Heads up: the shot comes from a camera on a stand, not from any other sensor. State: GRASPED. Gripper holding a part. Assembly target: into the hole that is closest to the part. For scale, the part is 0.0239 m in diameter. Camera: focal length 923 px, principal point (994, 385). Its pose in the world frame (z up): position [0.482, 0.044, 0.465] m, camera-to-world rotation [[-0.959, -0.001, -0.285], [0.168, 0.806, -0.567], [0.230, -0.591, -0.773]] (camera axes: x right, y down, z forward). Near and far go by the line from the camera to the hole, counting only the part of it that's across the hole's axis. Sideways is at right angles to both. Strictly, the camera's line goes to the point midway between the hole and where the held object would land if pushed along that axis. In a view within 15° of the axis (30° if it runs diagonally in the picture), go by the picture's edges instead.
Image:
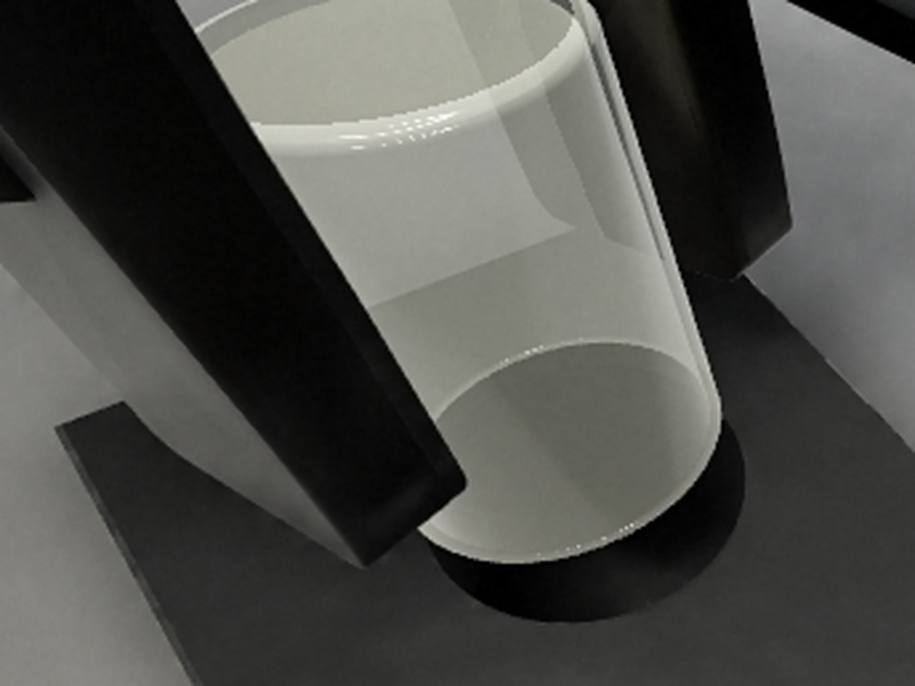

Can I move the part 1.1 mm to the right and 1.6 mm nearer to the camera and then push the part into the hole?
No. Swing the part's tail end 8° to the right and 12° nearer to the camera, pivoting on its leading end. Then make that move, and push it straight in.
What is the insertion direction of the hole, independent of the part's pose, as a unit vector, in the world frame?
[0.00, 0.00, -1.00]
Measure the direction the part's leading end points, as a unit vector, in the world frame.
[-0.18, 0.16, -0.97]
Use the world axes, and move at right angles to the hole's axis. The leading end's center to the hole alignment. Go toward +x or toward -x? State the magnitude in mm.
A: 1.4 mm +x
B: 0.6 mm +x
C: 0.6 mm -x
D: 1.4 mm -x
D
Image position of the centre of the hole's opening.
(592, 481)
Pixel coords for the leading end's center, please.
(567, 438)
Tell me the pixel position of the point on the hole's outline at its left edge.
(422, 519)
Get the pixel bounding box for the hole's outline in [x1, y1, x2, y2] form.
[422, 364, 745, 622]
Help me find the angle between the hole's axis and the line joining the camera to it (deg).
31
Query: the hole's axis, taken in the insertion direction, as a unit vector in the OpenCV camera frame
[-0.23, 0.59, 0.77]
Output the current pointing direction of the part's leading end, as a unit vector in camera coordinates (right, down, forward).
[-0.03, 0.70, 0.71]
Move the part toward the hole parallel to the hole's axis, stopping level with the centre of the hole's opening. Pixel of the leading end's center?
(575, 469)
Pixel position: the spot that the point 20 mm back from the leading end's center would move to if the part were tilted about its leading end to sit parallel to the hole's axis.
(527, 264)
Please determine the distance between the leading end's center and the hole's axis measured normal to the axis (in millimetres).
1.9
